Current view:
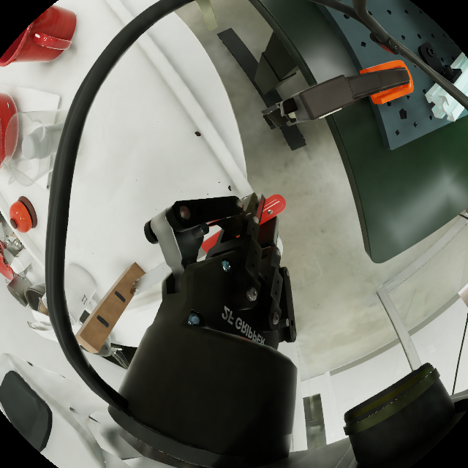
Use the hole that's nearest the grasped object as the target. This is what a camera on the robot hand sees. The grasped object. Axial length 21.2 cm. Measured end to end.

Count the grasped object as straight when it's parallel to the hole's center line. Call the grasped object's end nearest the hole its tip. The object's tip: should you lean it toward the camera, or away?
away

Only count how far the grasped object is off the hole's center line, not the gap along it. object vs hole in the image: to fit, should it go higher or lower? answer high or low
high

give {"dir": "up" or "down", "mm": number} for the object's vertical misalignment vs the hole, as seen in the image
{"dir": "down", "mm": 3.3}

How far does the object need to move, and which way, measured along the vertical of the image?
3.3 mm toward the top

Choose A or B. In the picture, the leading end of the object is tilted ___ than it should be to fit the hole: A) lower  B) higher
A

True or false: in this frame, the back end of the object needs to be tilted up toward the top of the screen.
False
